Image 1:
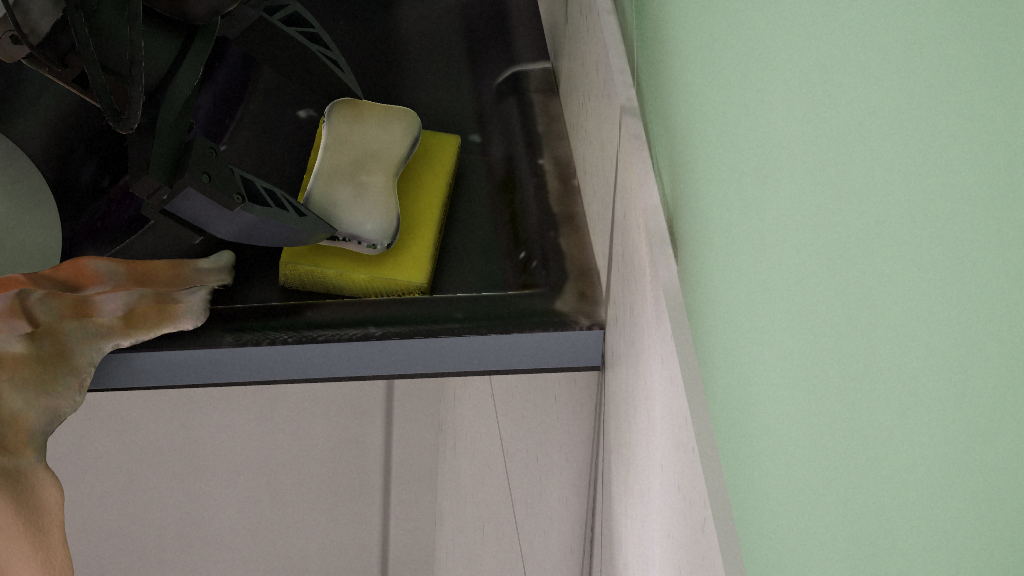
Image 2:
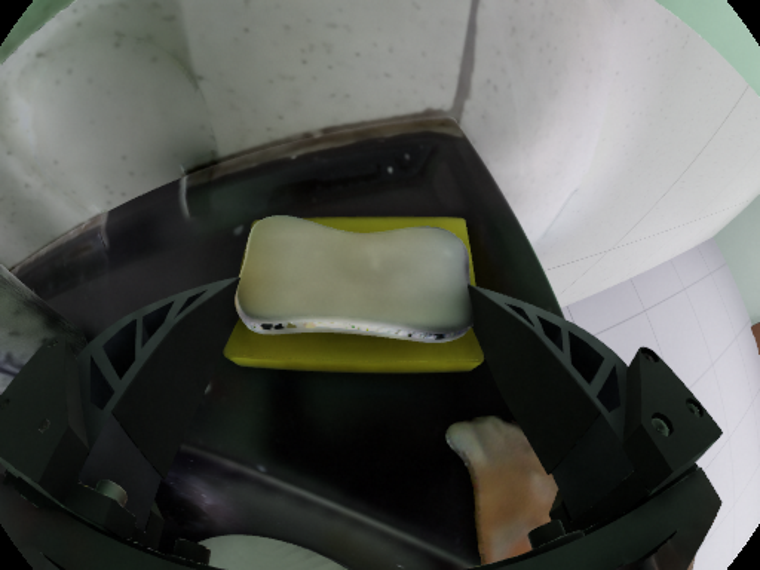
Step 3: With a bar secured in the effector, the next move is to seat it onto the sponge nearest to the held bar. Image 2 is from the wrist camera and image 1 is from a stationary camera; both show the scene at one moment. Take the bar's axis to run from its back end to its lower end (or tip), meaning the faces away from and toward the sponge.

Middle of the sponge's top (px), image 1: [373, 196]
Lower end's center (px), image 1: [359, 185]
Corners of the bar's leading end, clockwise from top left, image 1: [329, 113], [419, 130], [389, 259], [297, 242]
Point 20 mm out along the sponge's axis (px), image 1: [373, 165]
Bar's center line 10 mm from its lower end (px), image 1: [360, 172]
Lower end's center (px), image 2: [358, 285]
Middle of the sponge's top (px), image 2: [352, 281]
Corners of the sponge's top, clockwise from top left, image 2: [250, 216], [465, 216], [486, 363], [221, 358]
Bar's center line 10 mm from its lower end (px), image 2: [360, 271]
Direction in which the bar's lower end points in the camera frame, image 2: [-0.11, 0.50, 0.86]
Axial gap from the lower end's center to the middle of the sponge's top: 8.9 mm
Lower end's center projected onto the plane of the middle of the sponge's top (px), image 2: [359, 295]
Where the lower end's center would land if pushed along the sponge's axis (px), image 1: [358, 199]
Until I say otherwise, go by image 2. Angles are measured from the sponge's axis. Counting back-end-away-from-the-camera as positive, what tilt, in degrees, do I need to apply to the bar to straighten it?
-3 degrees
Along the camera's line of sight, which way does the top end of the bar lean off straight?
Away from the camera
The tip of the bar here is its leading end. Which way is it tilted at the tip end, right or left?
left
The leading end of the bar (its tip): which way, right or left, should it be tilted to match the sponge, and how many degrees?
Right, 6°
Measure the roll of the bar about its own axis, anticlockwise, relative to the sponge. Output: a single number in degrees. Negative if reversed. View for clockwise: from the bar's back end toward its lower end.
0
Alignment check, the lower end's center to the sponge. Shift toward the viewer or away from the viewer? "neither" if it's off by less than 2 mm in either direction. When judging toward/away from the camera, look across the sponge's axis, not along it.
Away
